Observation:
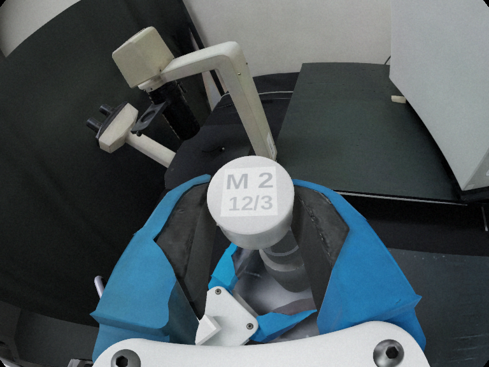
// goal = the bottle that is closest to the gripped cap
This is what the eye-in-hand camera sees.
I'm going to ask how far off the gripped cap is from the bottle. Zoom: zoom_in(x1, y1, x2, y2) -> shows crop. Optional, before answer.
zoom_in(180, 130, 340, 290)
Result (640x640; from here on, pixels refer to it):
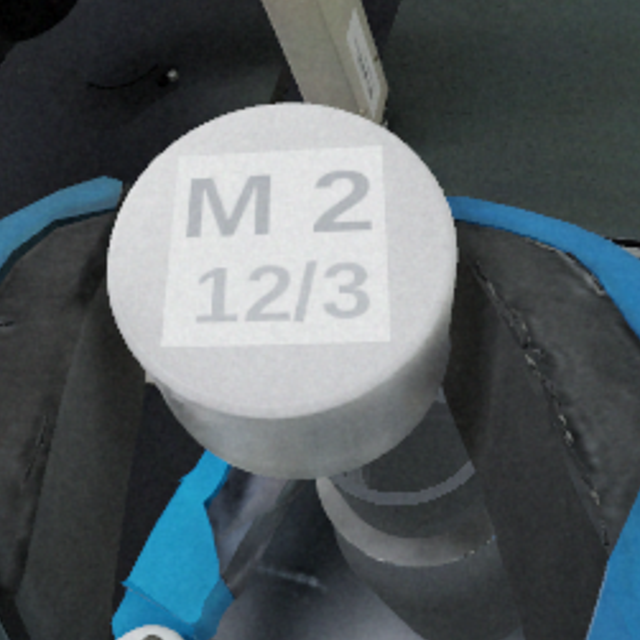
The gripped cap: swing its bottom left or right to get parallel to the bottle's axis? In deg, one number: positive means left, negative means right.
-6
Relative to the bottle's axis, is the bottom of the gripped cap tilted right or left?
left
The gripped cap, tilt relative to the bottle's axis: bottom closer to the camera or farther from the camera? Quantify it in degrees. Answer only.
9° farther
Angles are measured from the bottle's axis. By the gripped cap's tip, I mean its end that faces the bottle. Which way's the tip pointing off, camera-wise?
Away from the camera.
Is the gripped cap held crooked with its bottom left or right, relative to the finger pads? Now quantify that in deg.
2° right
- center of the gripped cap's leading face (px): (300,333)
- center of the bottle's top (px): (402,410)
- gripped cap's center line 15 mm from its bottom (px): (288,288)
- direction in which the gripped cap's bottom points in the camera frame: [0.15, 0.50, 0.86]
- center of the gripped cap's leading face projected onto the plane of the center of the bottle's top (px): (353,427)
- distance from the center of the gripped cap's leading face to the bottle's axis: 0.0092 m
